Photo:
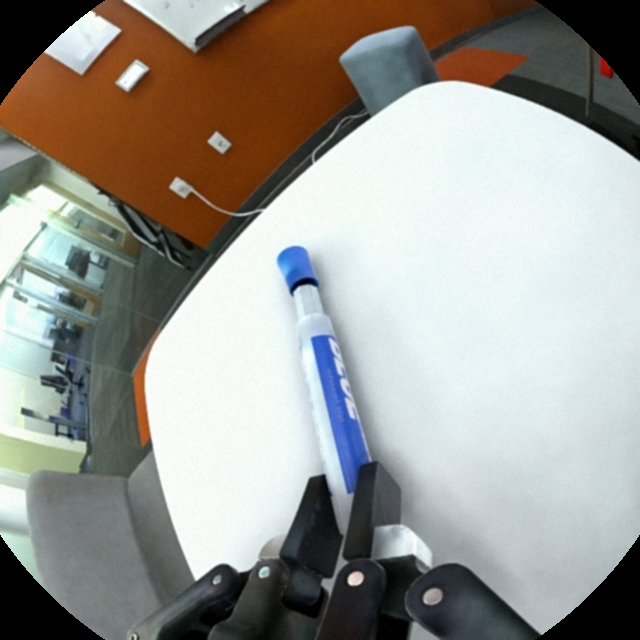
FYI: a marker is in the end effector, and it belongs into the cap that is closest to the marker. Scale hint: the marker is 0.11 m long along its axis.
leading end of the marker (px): (305, 292)
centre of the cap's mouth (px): (304, 288)
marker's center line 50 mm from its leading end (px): (327, 384)
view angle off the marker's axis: 51°
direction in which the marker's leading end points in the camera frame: [-0.21, -0.81, 0.54]
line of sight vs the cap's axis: 50°
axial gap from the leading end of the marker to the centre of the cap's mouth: 2 mm
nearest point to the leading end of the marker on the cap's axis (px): (305, 291)
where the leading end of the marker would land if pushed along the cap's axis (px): (304, 289)
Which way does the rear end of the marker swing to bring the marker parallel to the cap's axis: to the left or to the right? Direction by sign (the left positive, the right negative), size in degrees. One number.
-6
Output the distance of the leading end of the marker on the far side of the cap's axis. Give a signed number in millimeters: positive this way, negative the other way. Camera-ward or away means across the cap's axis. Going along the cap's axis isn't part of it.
2
